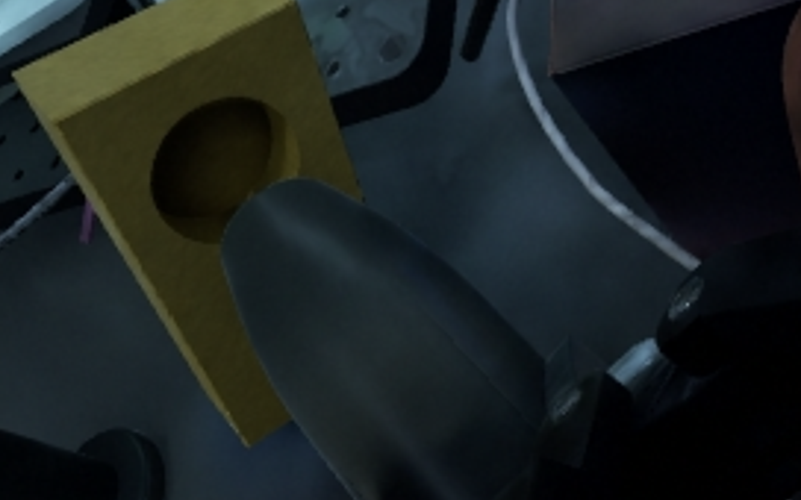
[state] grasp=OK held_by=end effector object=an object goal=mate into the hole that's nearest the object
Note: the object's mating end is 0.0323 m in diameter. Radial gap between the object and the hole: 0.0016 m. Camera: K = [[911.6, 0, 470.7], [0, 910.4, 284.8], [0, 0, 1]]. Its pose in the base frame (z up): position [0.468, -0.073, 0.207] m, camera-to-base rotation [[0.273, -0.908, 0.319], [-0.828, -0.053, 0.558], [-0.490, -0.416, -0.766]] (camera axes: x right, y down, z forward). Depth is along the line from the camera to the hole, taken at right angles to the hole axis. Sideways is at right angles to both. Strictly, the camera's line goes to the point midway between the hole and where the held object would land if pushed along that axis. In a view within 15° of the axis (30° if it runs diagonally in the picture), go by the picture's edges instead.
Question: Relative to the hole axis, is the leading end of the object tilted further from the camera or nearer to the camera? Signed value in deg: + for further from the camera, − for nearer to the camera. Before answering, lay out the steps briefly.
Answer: If it were straight, the object would be seen about 38° from end-on
It's seen about 53° from end-on
Its back end leans 53 - 38 = 15° further from the camera, so its leading end points nearer to the camera
Final answer: -15

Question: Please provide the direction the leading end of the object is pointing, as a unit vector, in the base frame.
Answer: [0.55, 0.80, 0.24]

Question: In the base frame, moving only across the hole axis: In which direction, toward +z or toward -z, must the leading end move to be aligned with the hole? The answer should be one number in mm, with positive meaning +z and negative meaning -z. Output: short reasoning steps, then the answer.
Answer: Move toward the bottom of the picture ≈ -1.5 mm, along [-0.88, 0.47, 0.10]
Move further from the camera ≈ 7.9 mm, along [-0.09, 0.05, -0.99]
z: -1.5 × 0.1 + 7.9 × -0.99 = -8.0 mm
Final answer: -8.0

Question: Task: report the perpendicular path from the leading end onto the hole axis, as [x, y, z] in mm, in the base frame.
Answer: [0.6, -0.3, -8.0]

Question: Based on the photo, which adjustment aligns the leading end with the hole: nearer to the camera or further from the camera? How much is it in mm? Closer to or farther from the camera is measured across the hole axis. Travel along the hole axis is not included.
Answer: 7.9 mm further

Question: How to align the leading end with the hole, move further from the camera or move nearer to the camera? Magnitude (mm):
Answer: 7.9 mm further

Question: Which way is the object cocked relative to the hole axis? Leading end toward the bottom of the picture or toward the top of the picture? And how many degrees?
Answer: 5° up

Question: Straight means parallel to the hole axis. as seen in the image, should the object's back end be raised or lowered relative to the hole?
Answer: it should be raised.
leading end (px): x=274, y=225
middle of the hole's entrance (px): x=228, y=173
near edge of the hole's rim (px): x=175, y=123
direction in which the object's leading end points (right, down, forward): [-0.63, -0.65, 0.44]
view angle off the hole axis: 34°
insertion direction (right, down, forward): [-0.60, -0.48, 0.64]
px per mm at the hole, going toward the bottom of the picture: 4.5
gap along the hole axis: 34.7 mm
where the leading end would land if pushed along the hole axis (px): x=201, y=156
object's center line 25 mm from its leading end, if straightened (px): x=340, y=287
